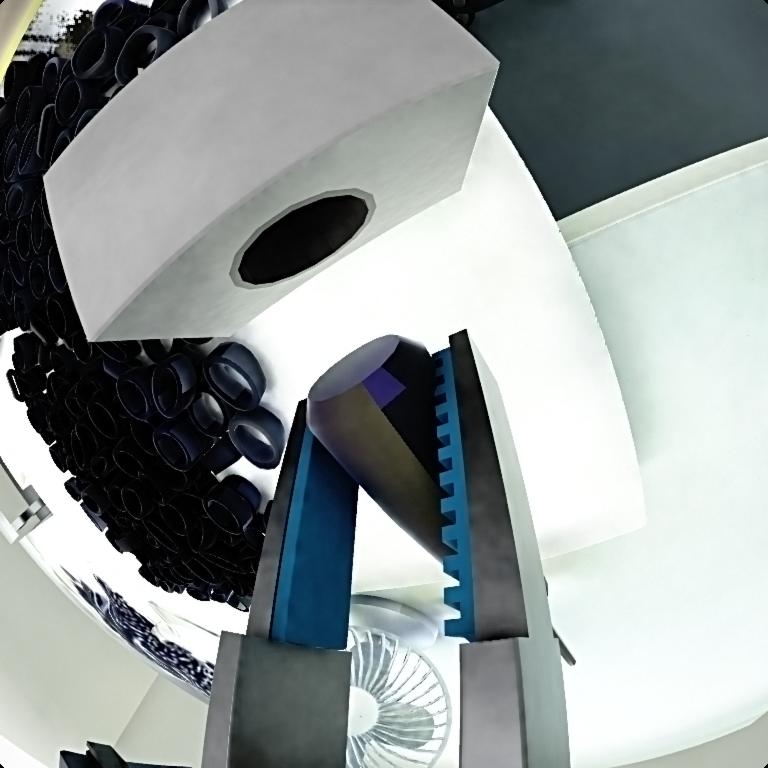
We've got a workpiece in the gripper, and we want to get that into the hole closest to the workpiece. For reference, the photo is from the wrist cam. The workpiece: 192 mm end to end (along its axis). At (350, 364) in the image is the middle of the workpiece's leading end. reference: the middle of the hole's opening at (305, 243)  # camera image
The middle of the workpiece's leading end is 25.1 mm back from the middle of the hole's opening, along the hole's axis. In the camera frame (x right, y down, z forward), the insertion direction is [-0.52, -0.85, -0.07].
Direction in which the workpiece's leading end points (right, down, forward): [-0.54, -0.77, -0.35]
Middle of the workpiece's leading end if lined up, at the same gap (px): (371, 352)
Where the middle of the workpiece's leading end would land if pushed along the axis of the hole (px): (281, 249)
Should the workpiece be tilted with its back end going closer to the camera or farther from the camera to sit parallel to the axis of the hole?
Closer
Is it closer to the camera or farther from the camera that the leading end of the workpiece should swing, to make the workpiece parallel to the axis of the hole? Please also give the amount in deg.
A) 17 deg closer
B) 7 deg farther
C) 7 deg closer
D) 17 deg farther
D
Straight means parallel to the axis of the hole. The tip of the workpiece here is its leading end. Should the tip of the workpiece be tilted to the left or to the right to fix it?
The tip should be tilted to the right.
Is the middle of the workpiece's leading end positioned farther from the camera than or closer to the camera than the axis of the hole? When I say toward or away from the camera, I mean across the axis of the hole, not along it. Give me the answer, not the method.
Closer
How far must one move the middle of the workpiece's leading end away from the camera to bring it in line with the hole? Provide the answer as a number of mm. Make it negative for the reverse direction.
3.8
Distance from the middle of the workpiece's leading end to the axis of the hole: 5.8 mm
